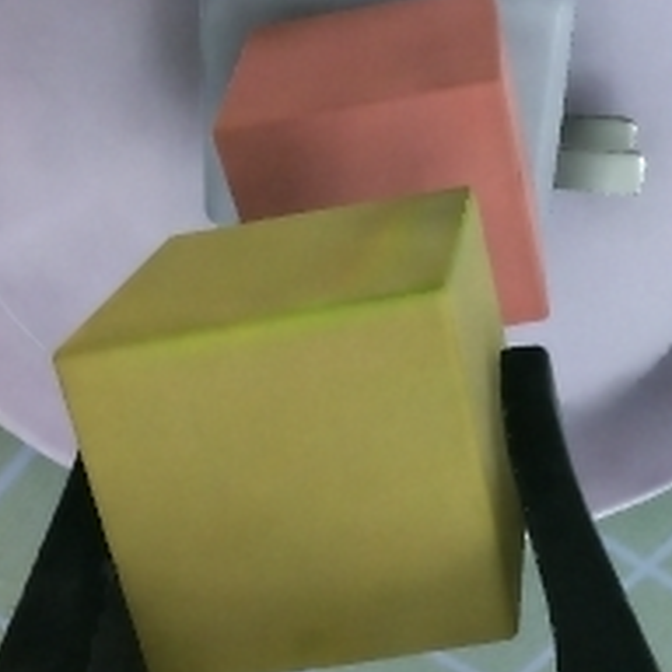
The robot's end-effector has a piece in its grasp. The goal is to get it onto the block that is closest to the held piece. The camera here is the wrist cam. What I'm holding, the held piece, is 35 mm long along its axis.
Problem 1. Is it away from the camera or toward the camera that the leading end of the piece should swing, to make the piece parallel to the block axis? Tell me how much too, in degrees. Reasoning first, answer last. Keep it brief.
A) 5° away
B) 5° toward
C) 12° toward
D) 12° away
Leading end at (354, 352)
30 mm back along its center line: (303, 476)
If it were straight, that would be at (330, 538)
The difference has a component of 53.7 px toward the camera
At about 8.54 px/mm, that's 53.7 / 8.54 = 6.3 mm
Its tail end leans asin(6.3 / 30) = 12° that way, so its leading end points away from the camera
Final answer: C

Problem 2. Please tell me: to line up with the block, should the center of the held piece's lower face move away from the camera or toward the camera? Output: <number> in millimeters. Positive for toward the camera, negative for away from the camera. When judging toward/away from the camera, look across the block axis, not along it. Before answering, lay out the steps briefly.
Leading end at (354, 352), block at (388, 230)
Gap along the axis ≈ 21.6 mm
Pushed straight on, it lands at (366, 255)
Its miss has a component of 26.9 px away from the camera
Scale that way ≈ 6.96 px/mm
Offset = 26.9 / 6.96 = 3.9 mm
Final answer: 3.9

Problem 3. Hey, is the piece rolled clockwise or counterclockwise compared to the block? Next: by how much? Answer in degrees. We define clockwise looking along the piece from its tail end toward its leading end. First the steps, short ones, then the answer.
Across its leading end, its midline runs from (205, 378) to (504, 327)
Matched to the block, that would run from (205, 377) to (504, 328)
So it's rolled about 0°
Final answer: 0°

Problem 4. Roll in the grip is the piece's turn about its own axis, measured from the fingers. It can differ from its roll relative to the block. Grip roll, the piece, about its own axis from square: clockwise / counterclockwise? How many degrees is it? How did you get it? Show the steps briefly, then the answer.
Across its leading end, its midline runs from (205, 378) to (504, 327)
Square in the fingers, that would run from (204, 371) to (505, 334)
So it's rolled about 3° counterclockwise
Final answer: counterclockwise, 3°

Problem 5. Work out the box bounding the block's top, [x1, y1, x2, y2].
[207, 75, 553, 369]

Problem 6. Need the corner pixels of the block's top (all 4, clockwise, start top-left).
(207, 130), (502, 75), (553, 322), (286, 369)

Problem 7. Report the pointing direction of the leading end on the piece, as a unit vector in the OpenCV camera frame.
[0.02, -0.28, 0.96]

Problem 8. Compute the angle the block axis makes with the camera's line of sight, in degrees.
29°
